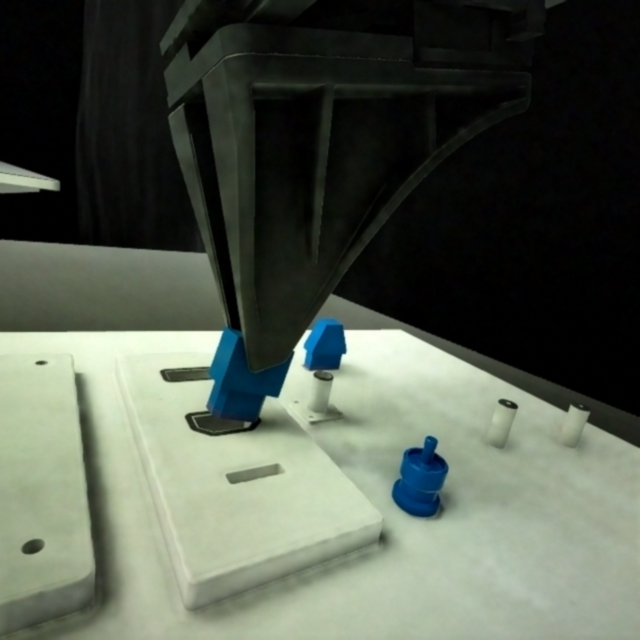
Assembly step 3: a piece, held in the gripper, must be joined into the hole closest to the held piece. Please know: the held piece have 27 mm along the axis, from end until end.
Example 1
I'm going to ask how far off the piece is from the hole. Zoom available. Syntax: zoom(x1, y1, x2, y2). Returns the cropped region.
zoom(150, 320, 300, 470)
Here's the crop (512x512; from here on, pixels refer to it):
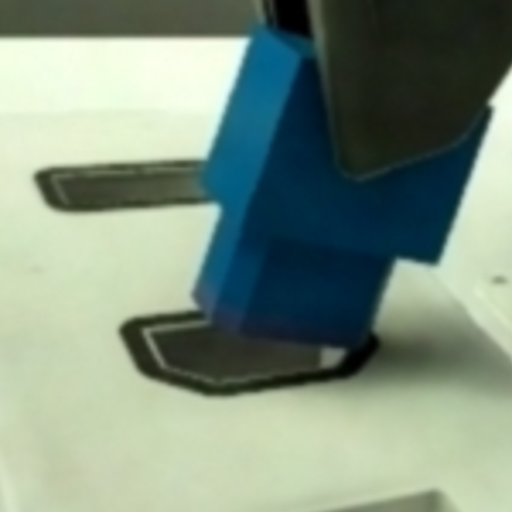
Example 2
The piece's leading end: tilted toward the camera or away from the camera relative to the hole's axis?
Toward
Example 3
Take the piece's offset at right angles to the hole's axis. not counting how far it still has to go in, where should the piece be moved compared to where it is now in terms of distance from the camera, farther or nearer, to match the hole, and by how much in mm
farther, 1.1 mm
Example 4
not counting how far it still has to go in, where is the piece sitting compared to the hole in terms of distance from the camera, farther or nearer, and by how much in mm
nearer, 1.1 mm
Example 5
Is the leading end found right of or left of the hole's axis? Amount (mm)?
Right, 2.2 mm
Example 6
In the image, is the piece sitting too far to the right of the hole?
Yes
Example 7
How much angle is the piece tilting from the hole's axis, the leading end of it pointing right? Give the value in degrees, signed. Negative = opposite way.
-12
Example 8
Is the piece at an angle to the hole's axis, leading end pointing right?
No
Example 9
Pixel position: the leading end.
(283, 325)
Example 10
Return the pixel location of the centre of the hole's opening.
(257, 344)
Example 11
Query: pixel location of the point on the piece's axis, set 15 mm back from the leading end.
(335, 179)
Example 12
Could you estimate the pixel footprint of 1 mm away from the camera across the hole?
5.4
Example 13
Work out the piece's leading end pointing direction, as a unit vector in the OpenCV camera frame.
[-0.34, 0.94, 0.04]
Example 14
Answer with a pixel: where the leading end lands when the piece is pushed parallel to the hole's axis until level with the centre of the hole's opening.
(279, 352)
